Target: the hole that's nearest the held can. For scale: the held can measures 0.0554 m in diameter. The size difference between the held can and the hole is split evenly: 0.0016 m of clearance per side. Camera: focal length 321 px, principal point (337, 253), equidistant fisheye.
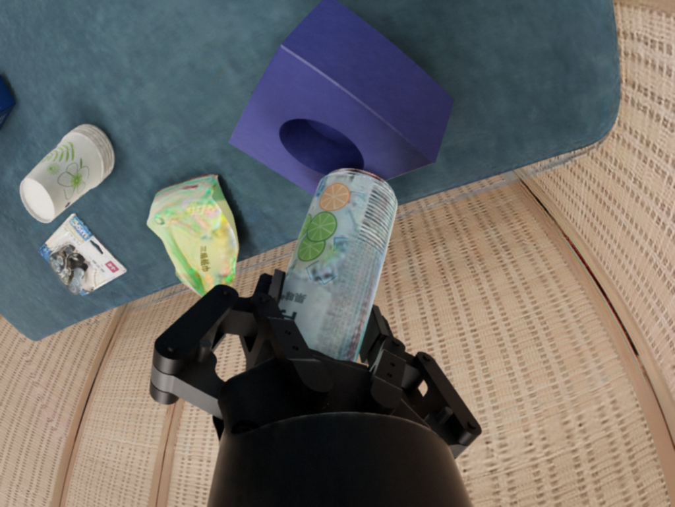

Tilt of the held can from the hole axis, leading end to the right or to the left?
left
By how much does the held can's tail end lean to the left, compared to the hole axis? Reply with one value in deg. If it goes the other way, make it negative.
-5.4
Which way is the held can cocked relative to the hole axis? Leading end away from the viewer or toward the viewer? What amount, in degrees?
away, 5.5 deg
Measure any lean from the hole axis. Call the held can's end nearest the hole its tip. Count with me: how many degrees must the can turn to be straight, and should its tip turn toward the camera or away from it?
5.5 degrees, toward the camera.
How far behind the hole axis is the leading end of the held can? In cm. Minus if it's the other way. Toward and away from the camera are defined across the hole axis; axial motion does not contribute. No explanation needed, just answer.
1.90
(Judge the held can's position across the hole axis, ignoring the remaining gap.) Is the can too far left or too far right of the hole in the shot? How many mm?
Right, 34.6 mm
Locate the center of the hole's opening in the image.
(320, 150)
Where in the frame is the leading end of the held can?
(359, 190)
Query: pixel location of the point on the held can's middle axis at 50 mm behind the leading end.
(339, 256)
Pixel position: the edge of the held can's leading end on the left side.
(325, 177)
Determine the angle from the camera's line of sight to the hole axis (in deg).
60.2 deg
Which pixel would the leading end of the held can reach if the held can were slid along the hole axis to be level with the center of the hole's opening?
(361, 185)
